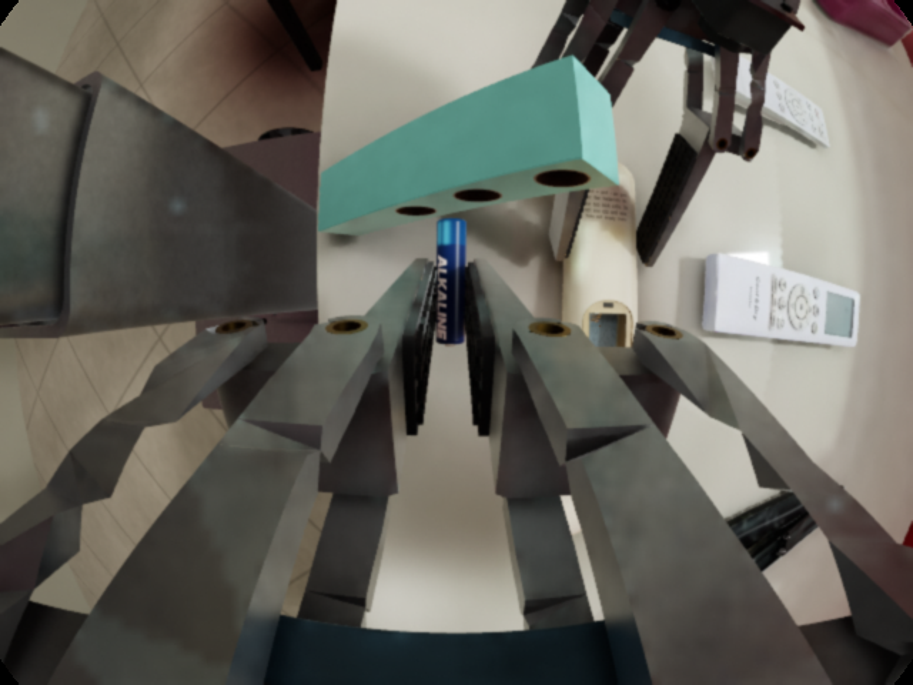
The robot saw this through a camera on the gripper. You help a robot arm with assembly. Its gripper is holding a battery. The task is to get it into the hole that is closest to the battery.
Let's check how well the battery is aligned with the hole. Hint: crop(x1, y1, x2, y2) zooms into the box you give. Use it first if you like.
crop(320, 130, 520, 330)
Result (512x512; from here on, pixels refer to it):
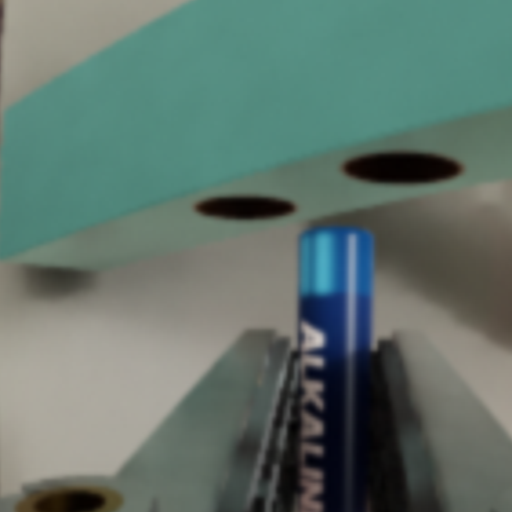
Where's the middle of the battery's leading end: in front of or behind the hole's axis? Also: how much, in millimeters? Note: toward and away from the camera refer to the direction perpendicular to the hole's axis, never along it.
2 mm behind
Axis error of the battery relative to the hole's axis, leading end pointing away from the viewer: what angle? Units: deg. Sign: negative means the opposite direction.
-0.9
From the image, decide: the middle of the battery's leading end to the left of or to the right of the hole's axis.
Left
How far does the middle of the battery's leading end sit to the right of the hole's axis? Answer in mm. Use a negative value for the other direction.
-9
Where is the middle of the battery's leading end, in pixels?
(336, 232)
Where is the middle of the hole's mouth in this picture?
(402, 169)
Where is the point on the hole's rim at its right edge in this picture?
(460, 170)
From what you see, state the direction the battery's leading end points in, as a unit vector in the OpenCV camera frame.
[0.01, -0.99, -0.12]
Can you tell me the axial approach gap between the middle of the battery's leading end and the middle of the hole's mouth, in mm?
8
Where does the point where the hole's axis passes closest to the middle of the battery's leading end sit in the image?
(402, 228)
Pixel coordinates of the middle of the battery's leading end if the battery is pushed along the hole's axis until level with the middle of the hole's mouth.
(336, 173)
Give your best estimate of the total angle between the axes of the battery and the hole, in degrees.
1.0
